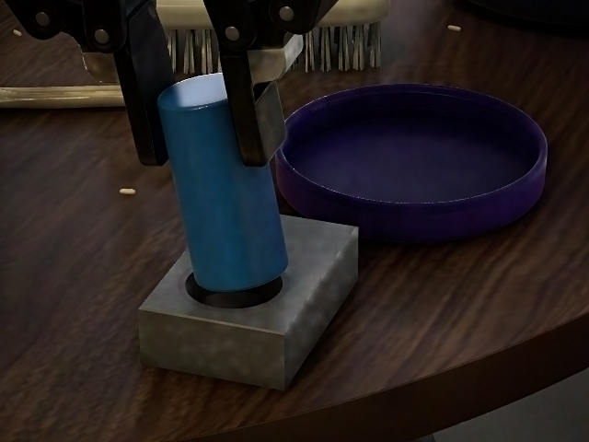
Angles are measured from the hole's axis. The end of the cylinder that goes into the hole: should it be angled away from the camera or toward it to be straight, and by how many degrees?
Away from the camera, 6°
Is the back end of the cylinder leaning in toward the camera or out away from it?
away
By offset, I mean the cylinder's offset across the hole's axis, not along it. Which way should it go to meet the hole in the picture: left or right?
Left
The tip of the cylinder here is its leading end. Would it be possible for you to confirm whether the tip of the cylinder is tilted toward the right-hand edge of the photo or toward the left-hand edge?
It is tilted toward the right-hand edge.
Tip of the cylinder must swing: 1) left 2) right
1
